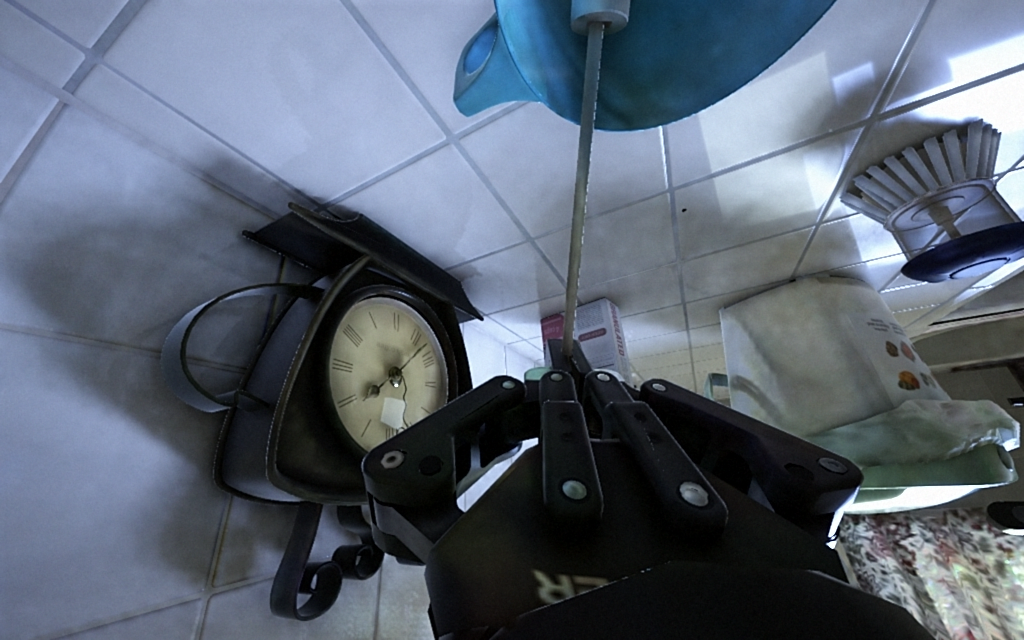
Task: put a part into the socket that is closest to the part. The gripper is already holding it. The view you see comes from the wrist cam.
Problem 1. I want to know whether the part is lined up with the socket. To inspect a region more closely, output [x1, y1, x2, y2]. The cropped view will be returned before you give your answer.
[550, 0, 720, 170]
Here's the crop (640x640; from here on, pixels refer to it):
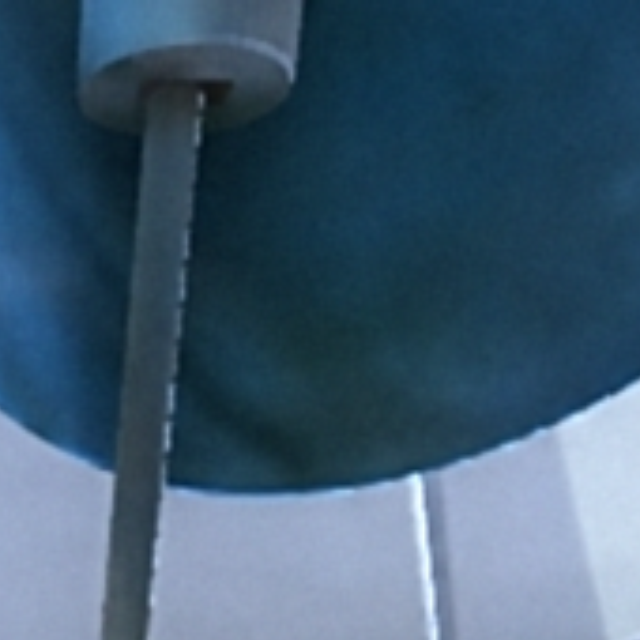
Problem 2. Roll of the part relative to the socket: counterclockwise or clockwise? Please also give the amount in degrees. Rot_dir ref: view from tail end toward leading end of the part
Unclear from this view: probably between 13.0 degrees counterclockwise and 46.0 degrees counterclockwise. I'd look again from closer, or from another side.
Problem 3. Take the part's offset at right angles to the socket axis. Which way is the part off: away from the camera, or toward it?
toward
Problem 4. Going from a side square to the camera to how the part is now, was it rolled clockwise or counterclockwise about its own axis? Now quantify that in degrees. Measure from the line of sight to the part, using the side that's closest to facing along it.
Unclear from this view: somewhere between 2.0 degrees clockwise and 30.0 degrees counterclockwise. A closer look or another angle would help.
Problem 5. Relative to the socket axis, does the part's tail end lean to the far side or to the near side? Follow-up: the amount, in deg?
Near side, 1.3 degrees
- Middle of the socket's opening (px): (182, 93)
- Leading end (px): (175, 89)
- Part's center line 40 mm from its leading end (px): (130, 593)
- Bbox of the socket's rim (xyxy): [131, 78, 236, 107]
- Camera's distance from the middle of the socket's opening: 15.6 cm
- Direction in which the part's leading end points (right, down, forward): [0.03, -0.94, -0.33]
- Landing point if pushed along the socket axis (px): (177, 73)
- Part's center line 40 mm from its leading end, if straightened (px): (132, 594)
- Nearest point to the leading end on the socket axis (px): (181, 109)
